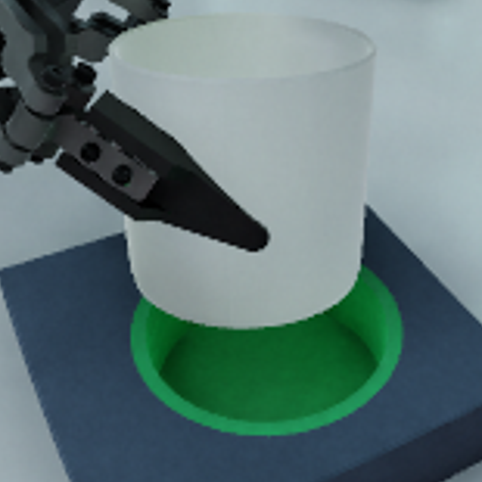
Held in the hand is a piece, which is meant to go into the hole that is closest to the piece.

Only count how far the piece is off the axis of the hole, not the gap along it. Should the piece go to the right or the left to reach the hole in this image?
The right
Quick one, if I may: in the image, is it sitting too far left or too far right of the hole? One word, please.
left
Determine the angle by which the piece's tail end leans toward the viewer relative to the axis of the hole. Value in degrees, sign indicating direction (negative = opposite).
-12.6
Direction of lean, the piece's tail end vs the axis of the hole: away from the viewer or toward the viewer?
Away
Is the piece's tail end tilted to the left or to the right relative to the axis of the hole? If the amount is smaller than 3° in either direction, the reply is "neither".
neither
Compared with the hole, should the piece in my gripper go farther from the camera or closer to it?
It should go closer to the camera.
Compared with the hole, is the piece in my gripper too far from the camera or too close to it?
It's too far from the camera.
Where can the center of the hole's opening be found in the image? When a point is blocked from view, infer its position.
(266, 325)
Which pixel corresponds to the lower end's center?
(245, 268)
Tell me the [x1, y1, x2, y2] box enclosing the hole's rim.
[145, 246, 387, 421]
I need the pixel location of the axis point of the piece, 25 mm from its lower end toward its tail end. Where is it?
(244, 200)
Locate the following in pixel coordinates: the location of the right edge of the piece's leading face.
(356, 265)
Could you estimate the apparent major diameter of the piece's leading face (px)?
223
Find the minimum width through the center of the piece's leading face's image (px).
112
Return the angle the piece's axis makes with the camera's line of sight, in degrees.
60.2
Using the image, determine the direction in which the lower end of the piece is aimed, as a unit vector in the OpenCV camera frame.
[-0.07, 0.93, 0.36]
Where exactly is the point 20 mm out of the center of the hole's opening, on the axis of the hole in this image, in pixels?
(263, 280)
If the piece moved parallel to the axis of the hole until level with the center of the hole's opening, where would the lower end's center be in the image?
(247, 289)
